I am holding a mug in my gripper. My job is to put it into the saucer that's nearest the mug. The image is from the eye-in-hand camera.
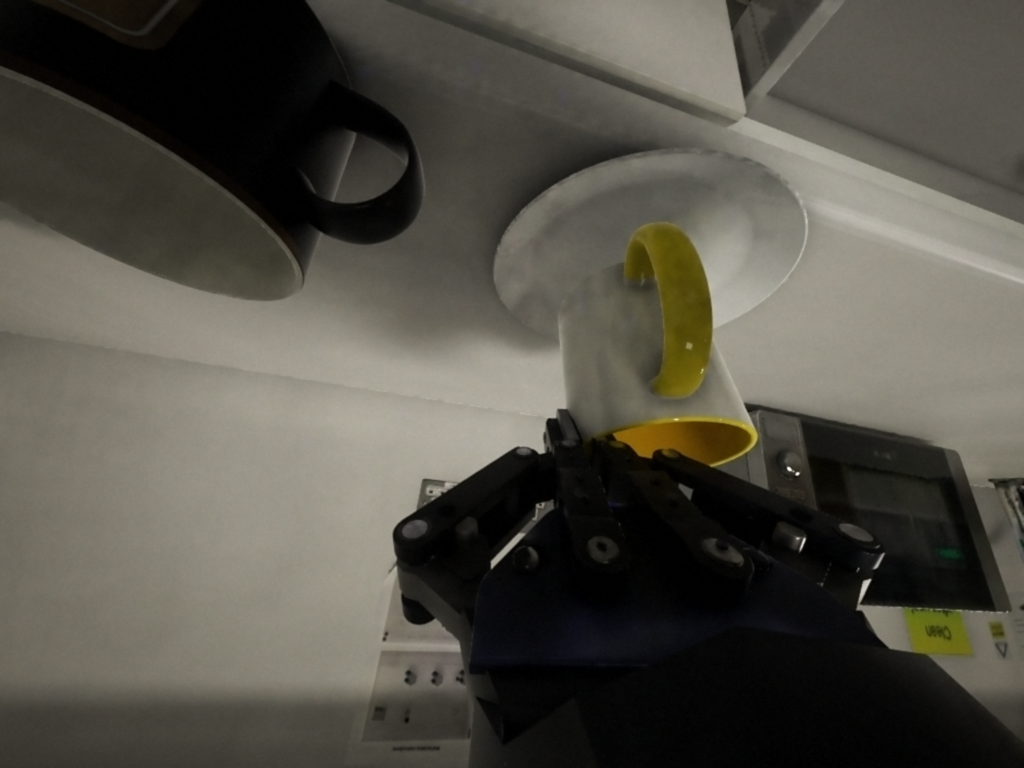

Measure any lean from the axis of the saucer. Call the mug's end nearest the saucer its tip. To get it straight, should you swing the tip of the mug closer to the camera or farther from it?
closer
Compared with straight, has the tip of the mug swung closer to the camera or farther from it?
farther
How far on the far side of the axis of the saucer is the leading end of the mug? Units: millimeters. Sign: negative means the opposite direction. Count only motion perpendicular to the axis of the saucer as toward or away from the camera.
-14
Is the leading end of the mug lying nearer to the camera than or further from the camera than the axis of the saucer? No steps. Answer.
Nearer
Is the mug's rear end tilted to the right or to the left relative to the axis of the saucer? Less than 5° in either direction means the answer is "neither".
Right
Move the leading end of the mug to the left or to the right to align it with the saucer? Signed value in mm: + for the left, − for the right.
-3
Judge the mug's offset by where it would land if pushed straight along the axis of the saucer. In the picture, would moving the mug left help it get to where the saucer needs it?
No
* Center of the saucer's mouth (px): (625, 287)
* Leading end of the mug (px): (620, 312)
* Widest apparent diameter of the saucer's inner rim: 307 px
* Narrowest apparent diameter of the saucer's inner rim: 181 px
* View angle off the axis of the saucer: 54°
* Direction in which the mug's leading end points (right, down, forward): [0.01, -0.85, 0.53]
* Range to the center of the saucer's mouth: 24.3 cm
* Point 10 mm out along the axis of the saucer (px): (625, 300)
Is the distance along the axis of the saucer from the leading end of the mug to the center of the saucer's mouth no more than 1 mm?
No
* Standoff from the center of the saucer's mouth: 28 mm
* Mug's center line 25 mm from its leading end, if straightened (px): (620, 347)
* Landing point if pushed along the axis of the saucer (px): (620, 275)
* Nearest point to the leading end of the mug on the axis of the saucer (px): (625, 322)
